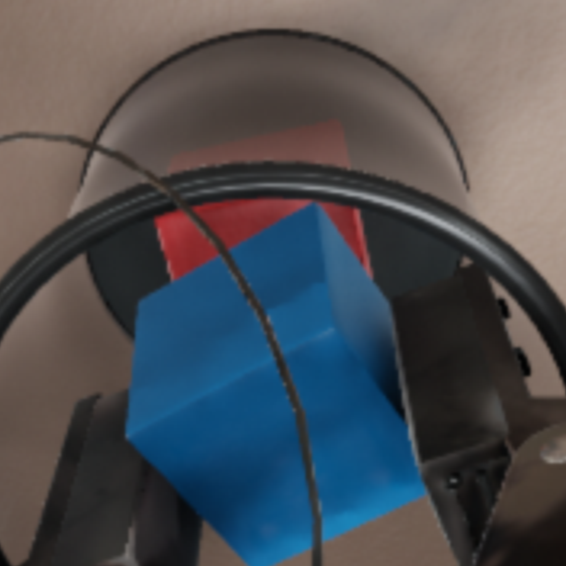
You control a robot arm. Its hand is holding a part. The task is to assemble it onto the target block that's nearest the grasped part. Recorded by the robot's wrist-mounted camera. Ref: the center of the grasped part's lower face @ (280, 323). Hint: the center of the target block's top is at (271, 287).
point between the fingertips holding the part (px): (295, 377)
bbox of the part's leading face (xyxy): [134, 195, 420, 432]
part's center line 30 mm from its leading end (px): (289, 440)
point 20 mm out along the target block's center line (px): (270, 339)
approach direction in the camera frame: [0.02, -0.49, 0.87]
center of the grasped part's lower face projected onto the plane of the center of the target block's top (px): (280, 285)
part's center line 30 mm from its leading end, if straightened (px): (279, 417)
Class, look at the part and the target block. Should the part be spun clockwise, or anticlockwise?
clockwise
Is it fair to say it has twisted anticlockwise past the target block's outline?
Yes
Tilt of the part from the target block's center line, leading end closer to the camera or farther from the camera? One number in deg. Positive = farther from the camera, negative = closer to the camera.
-8
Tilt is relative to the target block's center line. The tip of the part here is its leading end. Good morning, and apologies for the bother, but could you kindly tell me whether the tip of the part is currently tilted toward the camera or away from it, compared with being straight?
Toward
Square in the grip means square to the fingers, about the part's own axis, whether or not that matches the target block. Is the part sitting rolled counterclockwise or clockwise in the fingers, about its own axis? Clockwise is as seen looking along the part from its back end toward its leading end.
counterclockwise
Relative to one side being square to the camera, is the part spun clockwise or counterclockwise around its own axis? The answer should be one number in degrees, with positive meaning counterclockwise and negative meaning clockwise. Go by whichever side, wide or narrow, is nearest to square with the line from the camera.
28
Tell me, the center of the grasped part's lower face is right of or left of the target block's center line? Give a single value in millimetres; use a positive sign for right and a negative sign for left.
1.6
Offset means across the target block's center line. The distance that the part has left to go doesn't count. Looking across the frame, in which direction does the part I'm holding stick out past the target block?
To the right.
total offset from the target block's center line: 1.6 mm
